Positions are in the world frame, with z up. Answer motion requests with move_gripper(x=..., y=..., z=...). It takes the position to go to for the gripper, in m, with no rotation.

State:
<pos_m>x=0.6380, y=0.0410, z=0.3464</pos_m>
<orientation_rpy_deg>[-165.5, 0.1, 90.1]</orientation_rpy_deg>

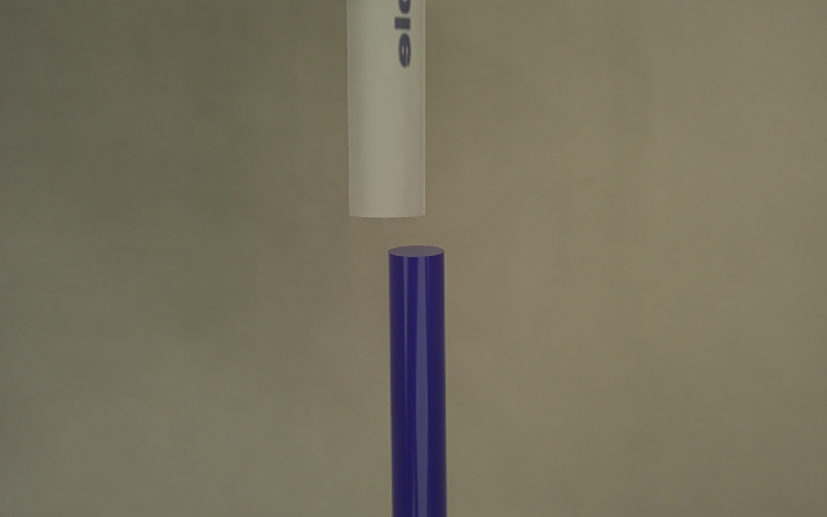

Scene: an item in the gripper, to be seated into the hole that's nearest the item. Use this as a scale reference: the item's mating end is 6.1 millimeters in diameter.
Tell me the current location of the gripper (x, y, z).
x=0.6380, y=0.0410, z=0.3464
